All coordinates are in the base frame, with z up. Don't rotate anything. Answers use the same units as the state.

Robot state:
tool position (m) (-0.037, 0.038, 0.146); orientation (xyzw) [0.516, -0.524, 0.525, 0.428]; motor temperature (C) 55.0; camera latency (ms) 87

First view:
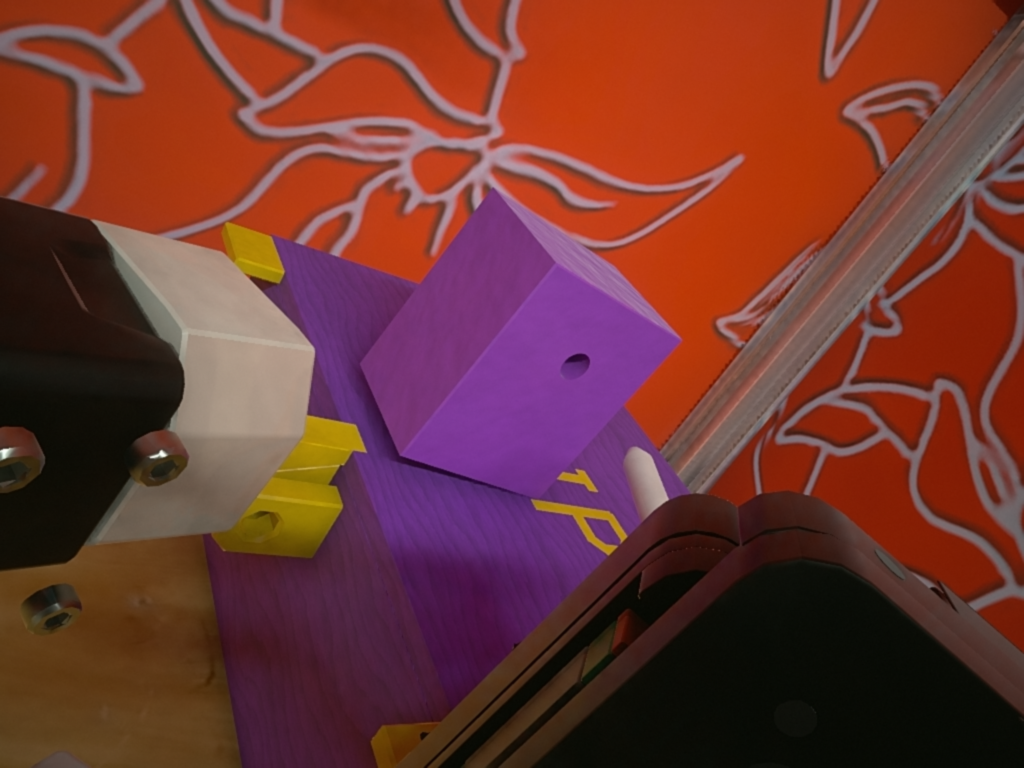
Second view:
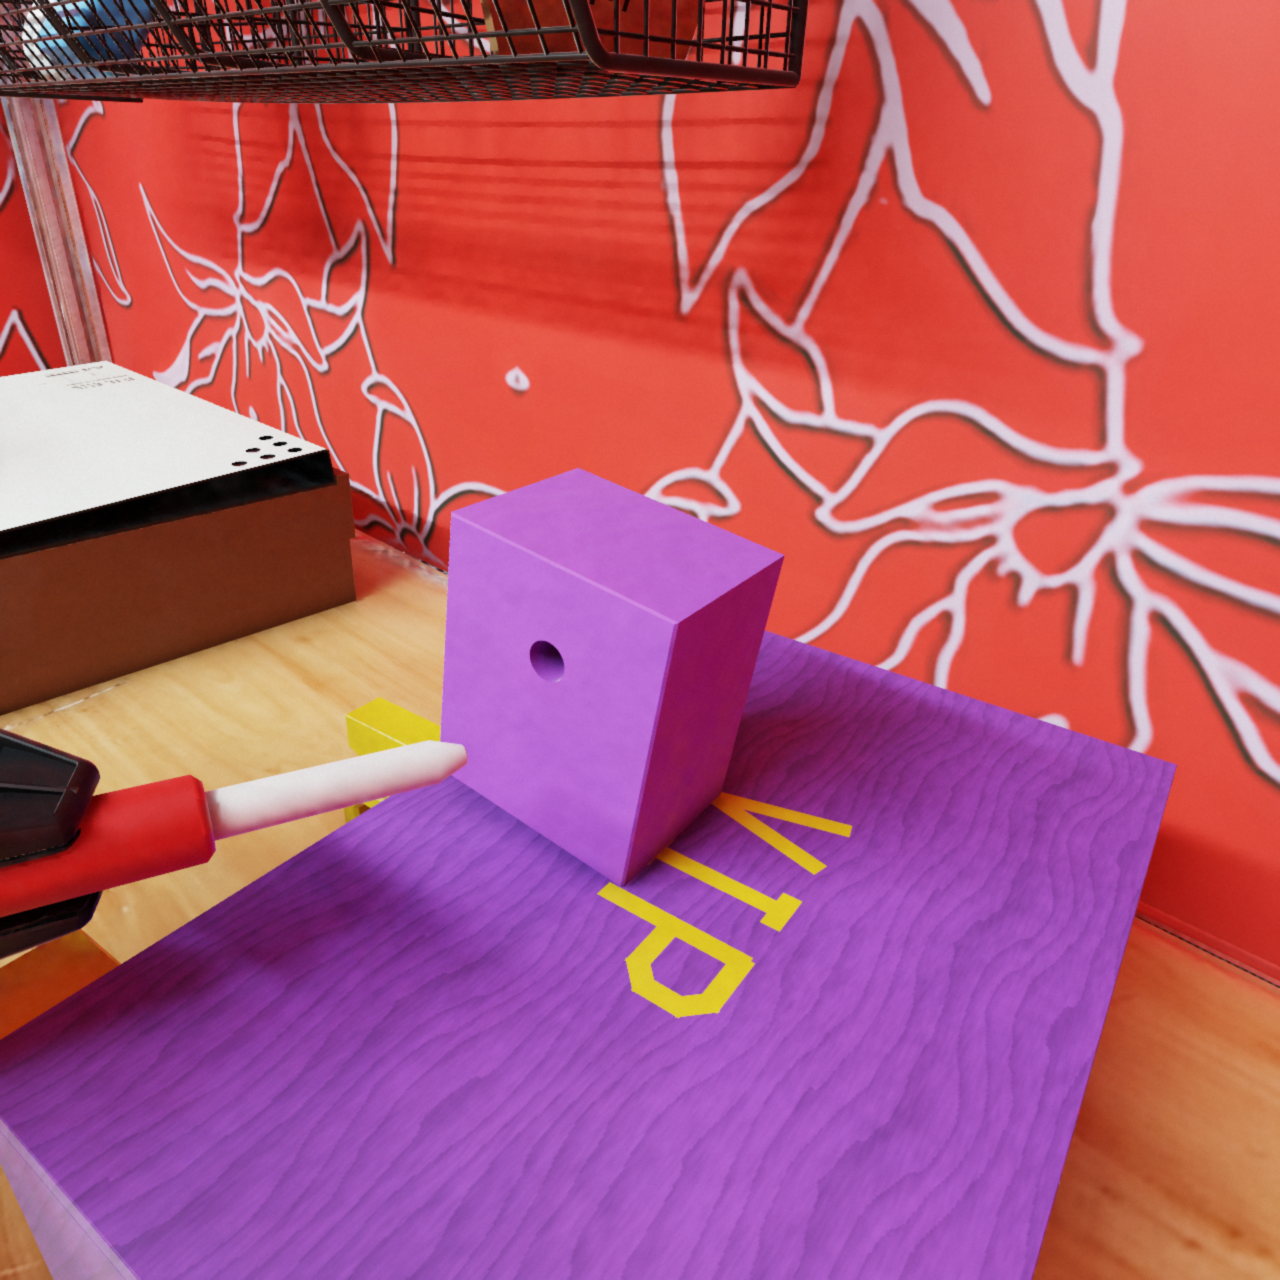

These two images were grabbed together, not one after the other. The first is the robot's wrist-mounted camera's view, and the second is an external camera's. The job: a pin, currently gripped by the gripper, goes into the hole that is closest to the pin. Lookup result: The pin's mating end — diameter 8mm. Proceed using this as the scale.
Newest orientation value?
[0.516, -0.524, 0.525, 0.428]
